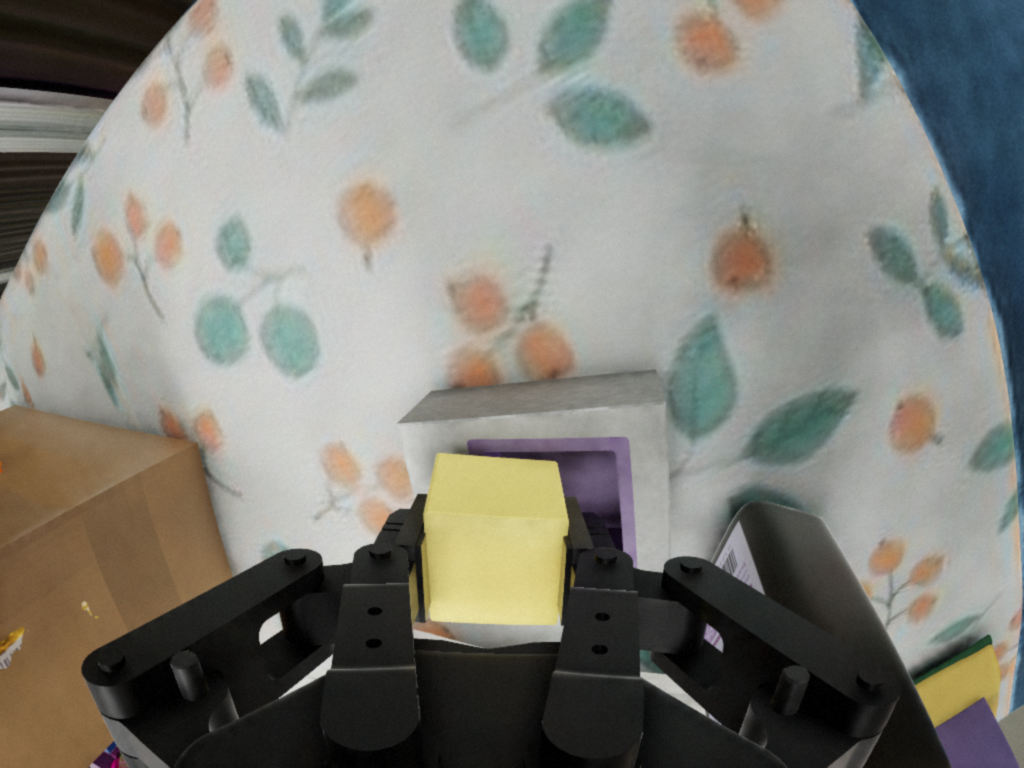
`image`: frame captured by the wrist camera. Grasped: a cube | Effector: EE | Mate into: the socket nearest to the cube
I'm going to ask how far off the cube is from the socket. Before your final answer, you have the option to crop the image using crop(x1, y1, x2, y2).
crop(310, 250, 750, 690)
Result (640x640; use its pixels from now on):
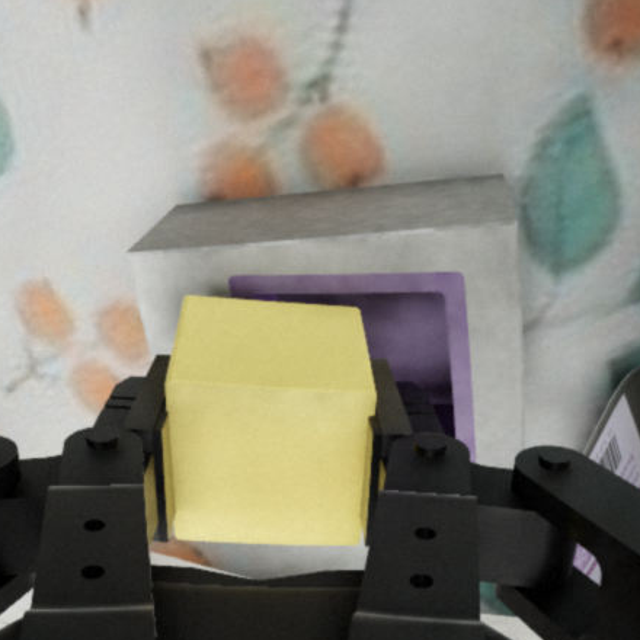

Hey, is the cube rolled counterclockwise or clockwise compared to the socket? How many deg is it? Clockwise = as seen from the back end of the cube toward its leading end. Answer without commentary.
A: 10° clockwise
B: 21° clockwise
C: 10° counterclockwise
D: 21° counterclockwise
A

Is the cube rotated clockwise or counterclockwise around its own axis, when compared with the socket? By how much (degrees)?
clockwise, 10°

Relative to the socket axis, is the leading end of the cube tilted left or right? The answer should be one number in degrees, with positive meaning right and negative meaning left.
-10

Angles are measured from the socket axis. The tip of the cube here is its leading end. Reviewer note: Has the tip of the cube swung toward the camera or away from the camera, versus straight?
The tip has swung 3° away from the camera.

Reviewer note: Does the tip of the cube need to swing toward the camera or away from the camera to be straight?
The tip needs to swing 3° toward the camera.

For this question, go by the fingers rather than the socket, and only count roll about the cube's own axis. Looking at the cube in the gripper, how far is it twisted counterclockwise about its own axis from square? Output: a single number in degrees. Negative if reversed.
0

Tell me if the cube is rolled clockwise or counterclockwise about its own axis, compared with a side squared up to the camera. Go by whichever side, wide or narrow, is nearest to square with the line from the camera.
counterclockwise

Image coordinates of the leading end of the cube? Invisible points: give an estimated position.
(271, 376)

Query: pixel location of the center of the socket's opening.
(357, 377)

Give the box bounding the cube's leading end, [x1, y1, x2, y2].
[183, 293, 361, 449]

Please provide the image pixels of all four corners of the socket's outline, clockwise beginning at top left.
(250, 295), (443, 281), (456, 451), (282, 457)

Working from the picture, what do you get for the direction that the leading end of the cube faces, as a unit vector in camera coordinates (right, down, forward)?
[-0.01, -0.29, 0.96]

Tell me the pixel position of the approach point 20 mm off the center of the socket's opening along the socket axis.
(346, 429)

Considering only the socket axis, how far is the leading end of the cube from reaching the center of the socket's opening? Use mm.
4.2 mm

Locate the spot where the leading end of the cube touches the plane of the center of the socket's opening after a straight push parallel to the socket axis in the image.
(275, 367)
